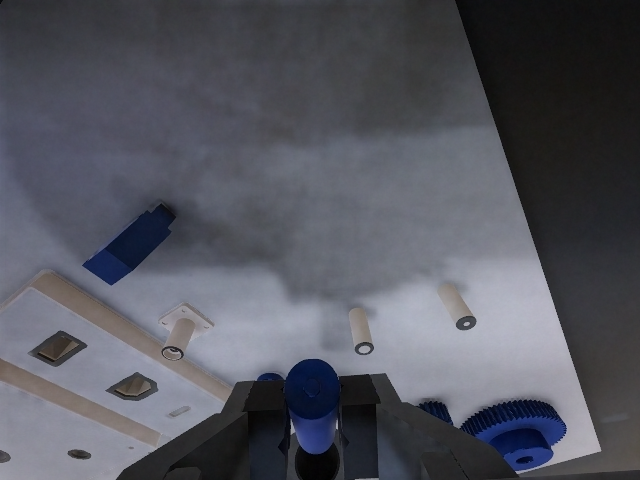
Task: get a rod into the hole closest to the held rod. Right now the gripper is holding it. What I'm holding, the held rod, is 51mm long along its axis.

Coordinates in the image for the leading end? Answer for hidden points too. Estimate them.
(315,430)
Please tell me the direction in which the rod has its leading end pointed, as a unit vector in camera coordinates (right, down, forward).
[0.01, 0.70, 0.71]
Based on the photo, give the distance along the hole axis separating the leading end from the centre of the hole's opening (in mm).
14.8
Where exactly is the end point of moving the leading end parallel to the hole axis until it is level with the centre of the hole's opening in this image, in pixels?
(317,448)
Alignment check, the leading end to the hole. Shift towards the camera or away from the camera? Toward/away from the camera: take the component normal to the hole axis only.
Towards
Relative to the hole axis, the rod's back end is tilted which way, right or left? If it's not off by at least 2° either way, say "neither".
neither
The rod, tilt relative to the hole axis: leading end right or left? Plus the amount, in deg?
0°
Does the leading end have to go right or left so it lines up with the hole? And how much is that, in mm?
0.5 mm left
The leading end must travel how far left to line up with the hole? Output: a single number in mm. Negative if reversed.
0.5
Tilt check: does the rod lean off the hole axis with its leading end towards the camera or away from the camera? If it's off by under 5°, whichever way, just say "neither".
Away
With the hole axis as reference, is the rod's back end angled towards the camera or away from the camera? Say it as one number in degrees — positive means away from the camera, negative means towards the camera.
-14
